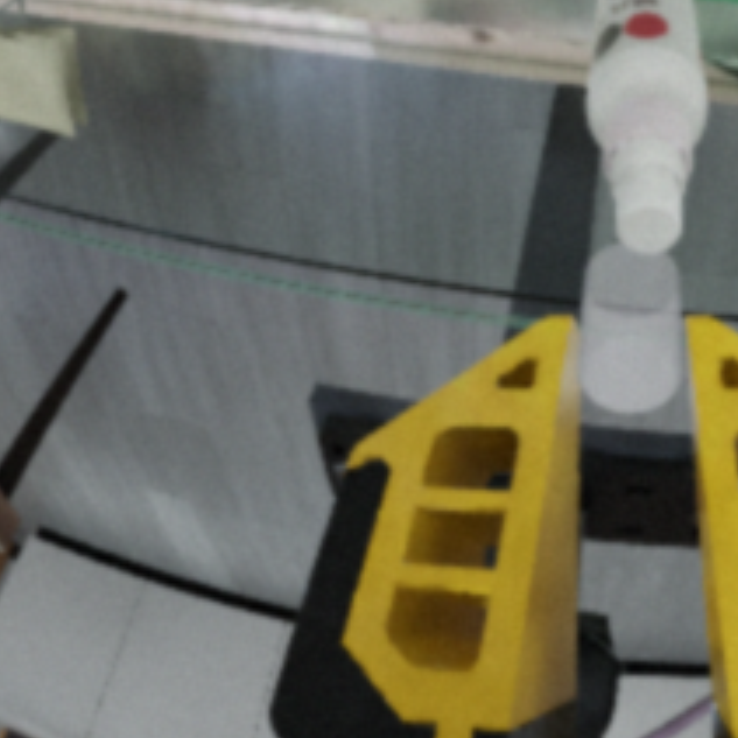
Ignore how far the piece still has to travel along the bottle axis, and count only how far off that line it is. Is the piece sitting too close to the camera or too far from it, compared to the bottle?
Too close
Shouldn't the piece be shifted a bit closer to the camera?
No
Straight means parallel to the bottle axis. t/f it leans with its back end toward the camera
true
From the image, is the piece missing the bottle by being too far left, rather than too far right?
Yes
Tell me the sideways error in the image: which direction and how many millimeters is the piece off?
Left, 2.7 mm
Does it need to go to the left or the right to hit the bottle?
right
